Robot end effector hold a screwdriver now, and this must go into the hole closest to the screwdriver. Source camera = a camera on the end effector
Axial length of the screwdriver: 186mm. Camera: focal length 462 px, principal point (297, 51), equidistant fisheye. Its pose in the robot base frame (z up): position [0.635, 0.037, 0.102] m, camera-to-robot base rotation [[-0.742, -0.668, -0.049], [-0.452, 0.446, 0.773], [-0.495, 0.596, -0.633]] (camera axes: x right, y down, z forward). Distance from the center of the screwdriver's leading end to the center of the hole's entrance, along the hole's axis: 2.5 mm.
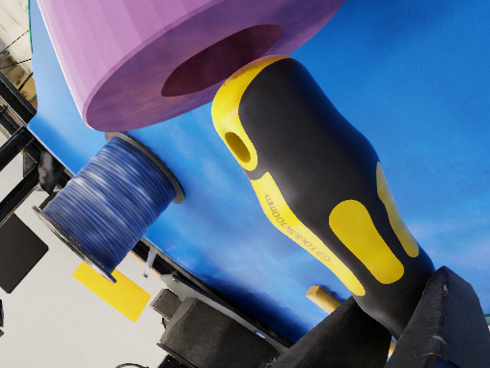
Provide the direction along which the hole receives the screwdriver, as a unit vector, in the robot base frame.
[0.92, 0.01, -0.38]
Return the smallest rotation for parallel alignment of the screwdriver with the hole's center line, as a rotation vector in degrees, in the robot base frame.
[1, 8, 3]
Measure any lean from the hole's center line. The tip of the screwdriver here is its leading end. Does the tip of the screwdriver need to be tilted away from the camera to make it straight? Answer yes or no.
yes
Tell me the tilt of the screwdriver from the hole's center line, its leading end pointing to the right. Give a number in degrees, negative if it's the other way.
-5
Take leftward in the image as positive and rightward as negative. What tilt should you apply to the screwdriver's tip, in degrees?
-5°
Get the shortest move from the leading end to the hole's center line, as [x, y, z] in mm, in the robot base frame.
[1.5, -1.2, 3.6]
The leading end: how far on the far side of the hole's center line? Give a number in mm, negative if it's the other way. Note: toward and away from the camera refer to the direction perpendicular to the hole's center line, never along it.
3.0
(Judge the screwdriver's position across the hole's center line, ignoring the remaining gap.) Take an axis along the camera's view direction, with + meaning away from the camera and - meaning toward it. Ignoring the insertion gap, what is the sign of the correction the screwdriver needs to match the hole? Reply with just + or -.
-
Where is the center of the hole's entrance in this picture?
(222, 62)
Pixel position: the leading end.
(240, 68)
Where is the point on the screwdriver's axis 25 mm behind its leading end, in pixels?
(304, 160)
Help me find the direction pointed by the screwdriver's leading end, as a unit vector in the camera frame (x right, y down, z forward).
[-0.57, -0.82, 0.07]
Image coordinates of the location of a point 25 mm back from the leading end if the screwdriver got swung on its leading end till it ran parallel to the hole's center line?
(296, 166)
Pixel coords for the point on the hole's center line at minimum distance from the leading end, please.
(228, 72)
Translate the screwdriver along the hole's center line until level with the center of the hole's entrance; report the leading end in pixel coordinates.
(235, 59)
